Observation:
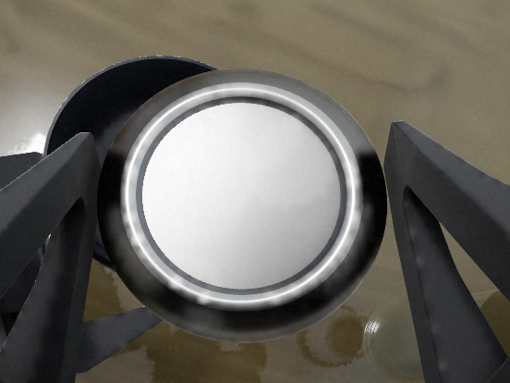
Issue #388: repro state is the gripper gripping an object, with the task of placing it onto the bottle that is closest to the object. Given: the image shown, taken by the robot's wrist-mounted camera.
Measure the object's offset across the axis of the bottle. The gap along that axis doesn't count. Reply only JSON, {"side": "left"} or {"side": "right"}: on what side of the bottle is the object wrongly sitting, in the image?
{"side": "right"}
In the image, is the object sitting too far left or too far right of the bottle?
Right
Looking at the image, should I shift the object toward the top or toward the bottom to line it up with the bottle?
Shift it toward the top of the image.
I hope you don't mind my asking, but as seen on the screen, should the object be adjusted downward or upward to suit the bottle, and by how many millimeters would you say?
Upward, 11 mm
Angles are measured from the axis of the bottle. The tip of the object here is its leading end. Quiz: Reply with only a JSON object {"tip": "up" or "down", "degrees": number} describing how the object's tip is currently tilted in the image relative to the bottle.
{"tip": "up", "degrees": 1.7}
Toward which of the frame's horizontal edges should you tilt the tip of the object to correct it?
Toward the bottom edge
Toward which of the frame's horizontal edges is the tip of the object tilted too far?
Toward the top edge
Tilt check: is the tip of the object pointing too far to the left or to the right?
right
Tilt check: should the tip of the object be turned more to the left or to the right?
left
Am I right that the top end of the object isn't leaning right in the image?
Yes
